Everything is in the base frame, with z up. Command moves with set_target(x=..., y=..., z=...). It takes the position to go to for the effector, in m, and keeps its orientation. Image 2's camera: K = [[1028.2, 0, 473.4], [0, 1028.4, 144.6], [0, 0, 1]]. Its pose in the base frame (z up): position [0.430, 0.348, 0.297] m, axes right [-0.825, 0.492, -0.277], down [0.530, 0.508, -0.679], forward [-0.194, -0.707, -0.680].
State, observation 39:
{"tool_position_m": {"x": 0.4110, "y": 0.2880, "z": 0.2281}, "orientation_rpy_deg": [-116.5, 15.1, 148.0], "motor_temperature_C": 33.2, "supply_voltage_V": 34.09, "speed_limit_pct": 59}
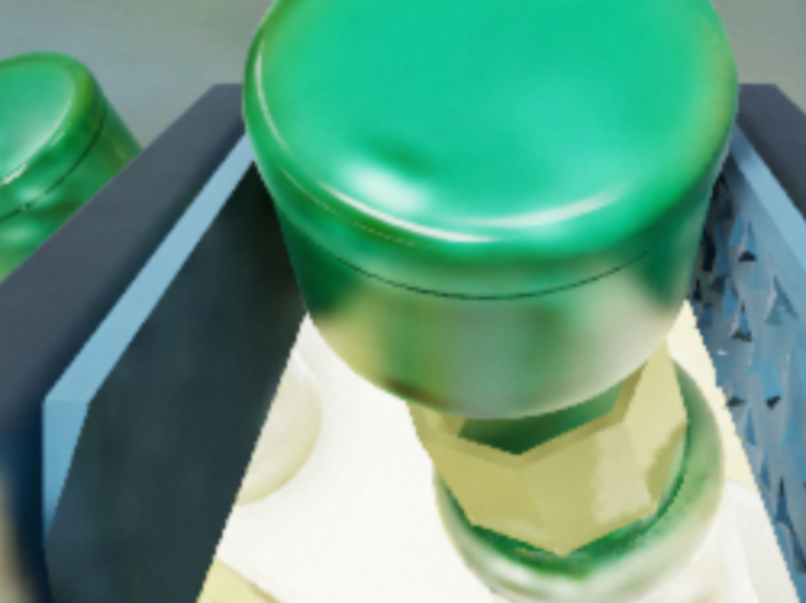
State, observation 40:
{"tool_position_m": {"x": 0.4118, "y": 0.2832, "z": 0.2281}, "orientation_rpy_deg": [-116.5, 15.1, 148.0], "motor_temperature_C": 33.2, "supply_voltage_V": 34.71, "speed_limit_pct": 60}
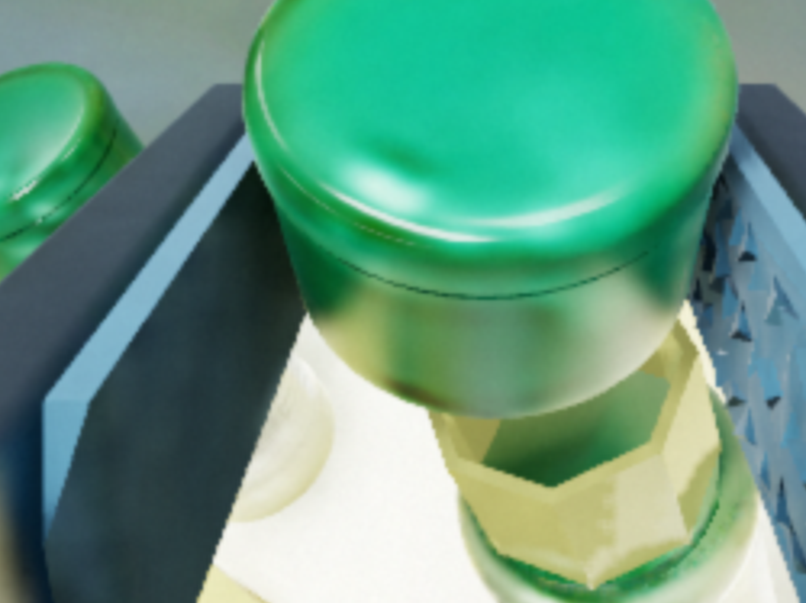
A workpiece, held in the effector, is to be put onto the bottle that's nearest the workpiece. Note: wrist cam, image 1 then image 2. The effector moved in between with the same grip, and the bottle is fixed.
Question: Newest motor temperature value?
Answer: 33.2 C

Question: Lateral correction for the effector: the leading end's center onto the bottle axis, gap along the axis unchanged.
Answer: set_target(x=0.4116, y=0.2838, z=0.2281)

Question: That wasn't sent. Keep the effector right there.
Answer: set_target(x=0.4118, y=0.2832, z=0.2281)
